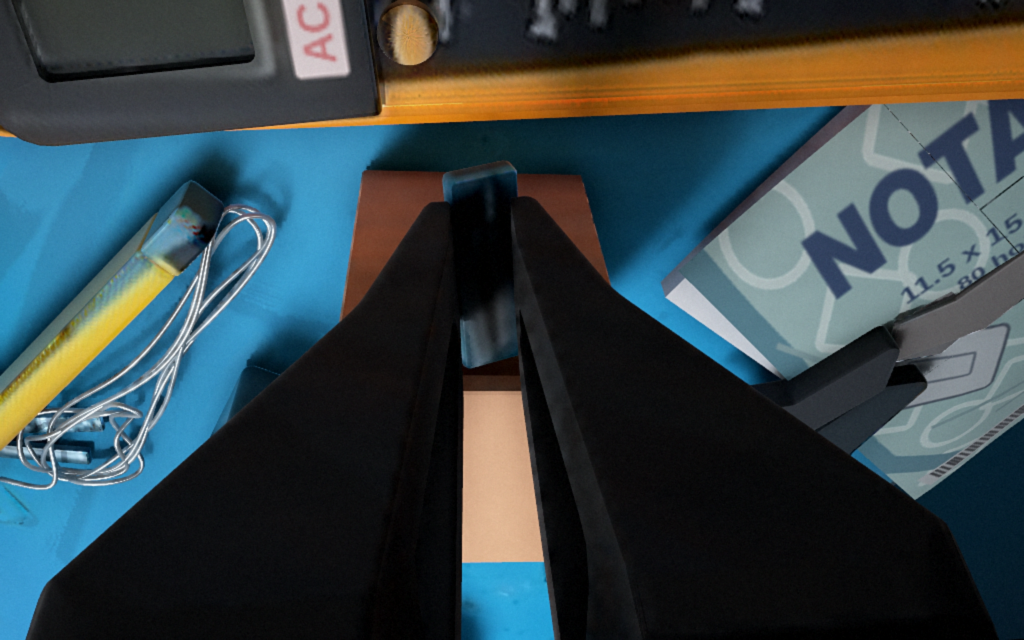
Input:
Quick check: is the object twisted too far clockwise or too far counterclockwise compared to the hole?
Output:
counterclockwise
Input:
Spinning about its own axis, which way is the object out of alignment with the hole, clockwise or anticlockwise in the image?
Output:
It's out anticlockwise.
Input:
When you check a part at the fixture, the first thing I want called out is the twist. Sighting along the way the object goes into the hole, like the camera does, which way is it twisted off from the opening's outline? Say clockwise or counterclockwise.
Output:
counterclockwise
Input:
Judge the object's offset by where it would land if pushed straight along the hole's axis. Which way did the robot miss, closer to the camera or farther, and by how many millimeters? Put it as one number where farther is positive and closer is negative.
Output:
-3.0 mm
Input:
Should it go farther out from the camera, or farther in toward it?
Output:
Farther out from the camera, 3.0 mm.
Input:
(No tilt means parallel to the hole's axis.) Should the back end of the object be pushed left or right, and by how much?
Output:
Right, 5°
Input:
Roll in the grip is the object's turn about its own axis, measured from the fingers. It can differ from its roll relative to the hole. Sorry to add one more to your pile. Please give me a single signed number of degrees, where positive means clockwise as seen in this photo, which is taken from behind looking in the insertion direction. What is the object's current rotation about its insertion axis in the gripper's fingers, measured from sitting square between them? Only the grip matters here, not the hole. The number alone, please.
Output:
-19
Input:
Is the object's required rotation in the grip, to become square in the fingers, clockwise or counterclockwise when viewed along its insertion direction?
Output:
Clockwise
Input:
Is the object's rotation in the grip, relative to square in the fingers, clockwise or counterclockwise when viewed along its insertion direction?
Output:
Counterclockwise
